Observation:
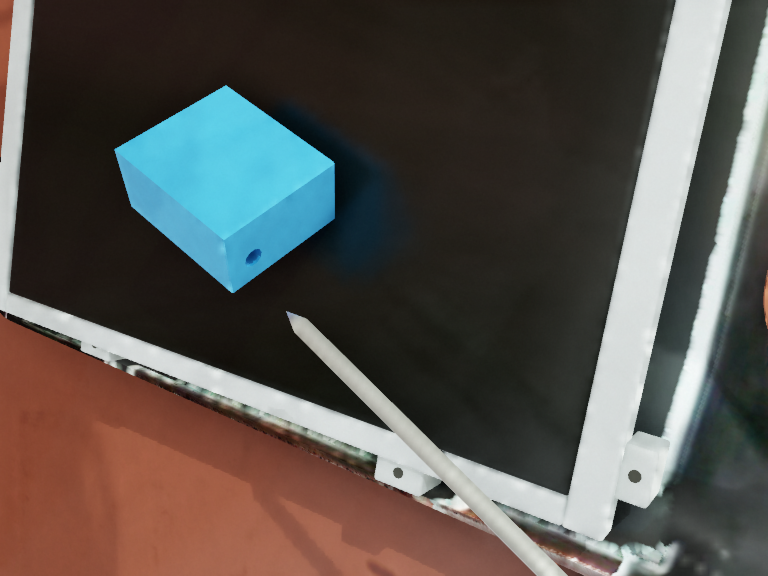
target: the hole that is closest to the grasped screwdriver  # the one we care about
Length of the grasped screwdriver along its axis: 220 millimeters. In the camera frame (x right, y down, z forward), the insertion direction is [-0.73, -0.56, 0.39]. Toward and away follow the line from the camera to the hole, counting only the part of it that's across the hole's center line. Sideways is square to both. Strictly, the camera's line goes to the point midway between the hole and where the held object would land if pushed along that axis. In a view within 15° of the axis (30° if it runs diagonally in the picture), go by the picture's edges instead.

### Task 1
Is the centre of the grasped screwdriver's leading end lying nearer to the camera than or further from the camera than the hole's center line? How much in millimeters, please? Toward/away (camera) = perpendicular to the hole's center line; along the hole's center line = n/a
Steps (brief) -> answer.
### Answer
Leading end at (285, 310), hole at (253, 257)
Gap along the axis ≈ 20.4 mm
Pushed straight in, it lands at (233, 266)
Its miss has a component of 9.2 px nearer to the camera
Scale that way ≈ 1.97 px/mm
Offset = 9.2 / 1.97 = 4.7 mm
Final answer: nearer, 4.7 mm
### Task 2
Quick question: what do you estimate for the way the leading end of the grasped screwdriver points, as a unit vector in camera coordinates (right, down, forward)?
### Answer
[-0.69, -0.63, 0.37]
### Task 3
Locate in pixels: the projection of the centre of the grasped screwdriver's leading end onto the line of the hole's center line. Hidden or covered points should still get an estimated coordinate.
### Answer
(305, 300)
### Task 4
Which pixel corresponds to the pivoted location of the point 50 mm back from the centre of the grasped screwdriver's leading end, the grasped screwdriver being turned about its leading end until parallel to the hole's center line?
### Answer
(432, 434)
